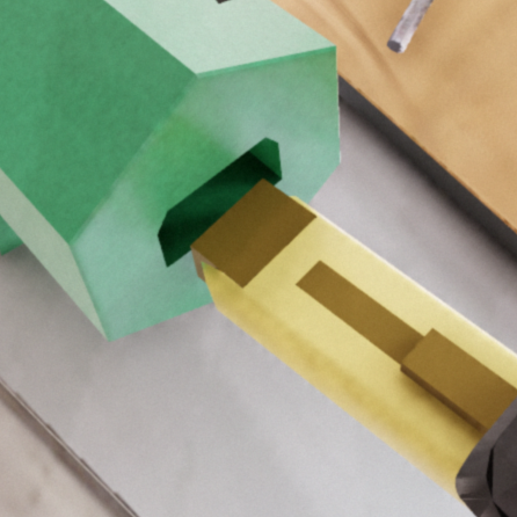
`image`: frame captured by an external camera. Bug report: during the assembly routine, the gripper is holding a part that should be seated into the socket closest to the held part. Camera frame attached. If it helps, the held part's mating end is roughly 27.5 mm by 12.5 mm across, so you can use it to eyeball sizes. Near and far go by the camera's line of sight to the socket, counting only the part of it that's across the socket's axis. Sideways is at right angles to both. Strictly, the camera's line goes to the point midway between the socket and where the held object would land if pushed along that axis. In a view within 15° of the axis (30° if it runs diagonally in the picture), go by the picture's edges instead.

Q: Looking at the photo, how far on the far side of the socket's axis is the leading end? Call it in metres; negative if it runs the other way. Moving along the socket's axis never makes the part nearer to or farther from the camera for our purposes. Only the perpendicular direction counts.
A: 0.0036

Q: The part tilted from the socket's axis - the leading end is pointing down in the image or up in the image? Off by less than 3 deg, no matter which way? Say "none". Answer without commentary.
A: down

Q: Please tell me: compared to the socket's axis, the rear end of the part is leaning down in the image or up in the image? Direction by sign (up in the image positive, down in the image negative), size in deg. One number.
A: 5

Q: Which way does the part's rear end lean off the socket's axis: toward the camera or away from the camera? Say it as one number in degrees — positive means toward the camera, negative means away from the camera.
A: -2

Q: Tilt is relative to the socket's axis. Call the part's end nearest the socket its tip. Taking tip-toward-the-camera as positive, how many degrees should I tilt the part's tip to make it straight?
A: -2 degrees

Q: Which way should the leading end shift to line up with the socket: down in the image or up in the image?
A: up

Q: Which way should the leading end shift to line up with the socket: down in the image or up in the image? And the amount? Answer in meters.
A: up, 0.0031 m

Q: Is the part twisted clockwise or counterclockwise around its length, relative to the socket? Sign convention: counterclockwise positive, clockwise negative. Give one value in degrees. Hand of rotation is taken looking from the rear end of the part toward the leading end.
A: 0
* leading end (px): x=230, y=227
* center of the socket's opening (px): x=221, y=199
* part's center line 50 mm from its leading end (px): x=431, y=380
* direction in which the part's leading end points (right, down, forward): [-0.64, -0.47, 0.60]
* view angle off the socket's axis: 61 deg
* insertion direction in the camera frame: [-0.57, -0.53, 0.63]
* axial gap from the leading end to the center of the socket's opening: 0.0041 m
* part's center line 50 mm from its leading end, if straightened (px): x=413, y=397
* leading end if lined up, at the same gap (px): x=234, y=211
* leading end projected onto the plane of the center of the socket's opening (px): x=217, y=215
